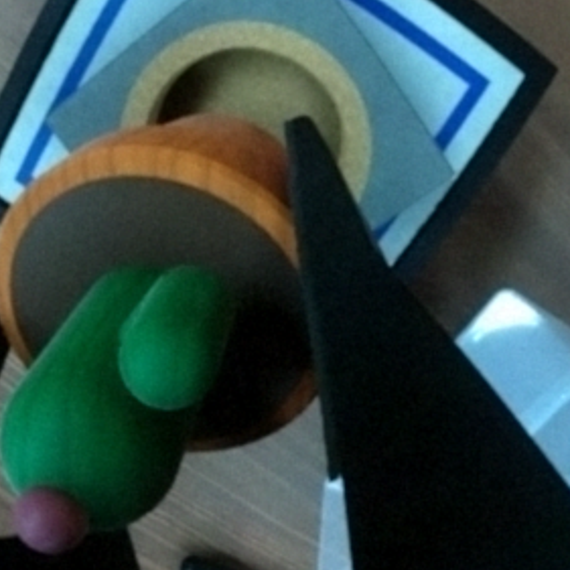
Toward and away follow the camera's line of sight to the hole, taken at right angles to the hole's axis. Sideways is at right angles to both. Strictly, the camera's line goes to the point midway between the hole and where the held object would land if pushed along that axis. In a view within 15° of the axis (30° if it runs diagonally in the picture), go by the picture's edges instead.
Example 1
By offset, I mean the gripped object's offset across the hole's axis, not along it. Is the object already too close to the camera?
No
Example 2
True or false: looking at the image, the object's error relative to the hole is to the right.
False
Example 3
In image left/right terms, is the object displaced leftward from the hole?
Yes
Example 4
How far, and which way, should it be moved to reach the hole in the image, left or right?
1 mm right
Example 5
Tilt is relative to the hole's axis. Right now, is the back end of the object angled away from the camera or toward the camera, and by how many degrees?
Away from the camera, 5 degrees
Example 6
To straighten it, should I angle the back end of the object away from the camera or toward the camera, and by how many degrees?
Toward the camera, 5 degrees
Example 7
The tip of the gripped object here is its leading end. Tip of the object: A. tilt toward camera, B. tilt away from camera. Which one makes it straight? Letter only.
B
